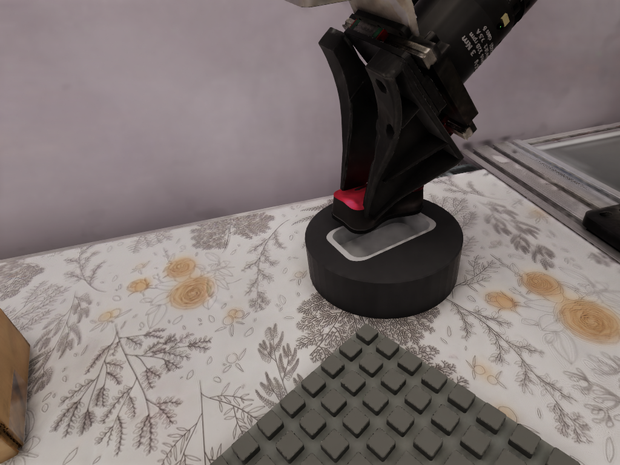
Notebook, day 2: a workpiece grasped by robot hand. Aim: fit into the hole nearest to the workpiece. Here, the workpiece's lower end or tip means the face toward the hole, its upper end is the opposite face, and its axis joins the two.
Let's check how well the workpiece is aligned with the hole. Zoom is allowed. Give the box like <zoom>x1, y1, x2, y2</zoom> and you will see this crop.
<zoom>320, 150, 500, 330</zoom>
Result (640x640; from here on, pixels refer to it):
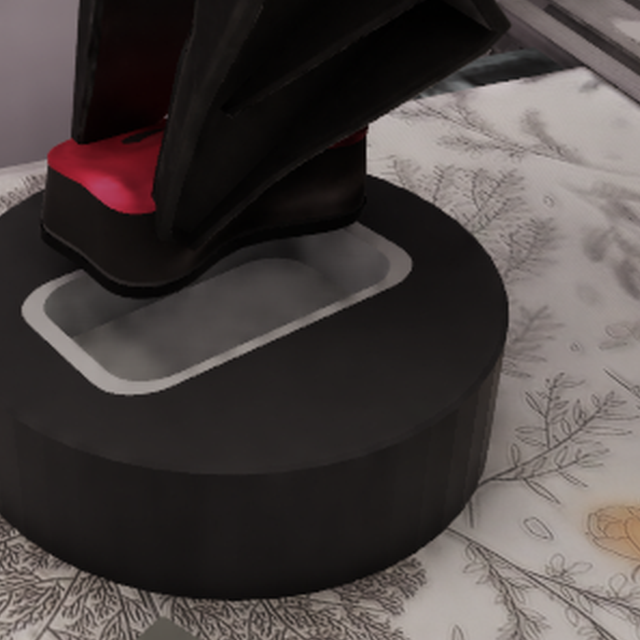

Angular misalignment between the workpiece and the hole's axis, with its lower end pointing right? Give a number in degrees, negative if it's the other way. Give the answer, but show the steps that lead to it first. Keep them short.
Lower end at [203, 221]
10 mm back along its center line: [207, 185]
If it were straight, that would be at [203, 185]
The difference has a component of 3.7 px right
At about 4.34 px/mm, that's 3.7 / 4.34 = 0.9 mm
Its upper end leans asin(0.9 / 10) = 5° that way, so its lower end points left
=> -5

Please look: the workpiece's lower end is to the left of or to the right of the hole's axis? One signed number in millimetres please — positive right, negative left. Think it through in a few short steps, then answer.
Lower end at [203, 221], hole at [216, 284]
Gap along the axis ≈ 8.6 mm
Pushed straight in, it lands at [203, 251]
Its miss has a component of 13.0 px left
Scale that way ≈ 4.28 px/mm
Offset = 13.0 / 4.28 = 3.0 mm
=> -3.0

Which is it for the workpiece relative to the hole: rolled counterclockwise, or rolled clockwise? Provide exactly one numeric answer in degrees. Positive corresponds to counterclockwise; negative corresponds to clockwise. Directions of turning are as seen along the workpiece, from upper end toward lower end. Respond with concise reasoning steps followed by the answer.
Across its lower end, its midline runs from [75, 268] to [318, 179]
Matched to the hole, that would run from [69, 264] to [325, 183]
So it's rolled about 3° counterclockwise
=> 3

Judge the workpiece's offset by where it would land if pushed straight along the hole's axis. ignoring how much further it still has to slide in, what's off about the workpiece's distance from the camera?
it's too far

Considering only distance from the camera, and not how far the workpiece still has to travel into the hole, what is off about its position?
It is too far from the camera

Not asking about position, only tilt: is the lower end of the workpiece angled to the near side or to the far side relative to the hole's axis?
near side

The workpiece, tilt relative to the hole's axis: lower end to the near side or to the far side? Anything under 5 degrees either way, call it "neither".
neither

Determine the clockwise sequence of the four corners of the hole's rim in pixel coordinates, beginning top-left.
[26, 298], [285, 192], [409, 269], [132, 394]

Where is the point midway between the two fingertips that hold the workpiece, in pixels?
[104, 186]

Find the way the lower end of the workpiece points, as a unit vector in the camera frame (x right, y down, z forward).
[0.01, 0.83, 0.56]

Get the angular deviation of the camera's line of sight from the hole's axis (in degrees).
55 degrees
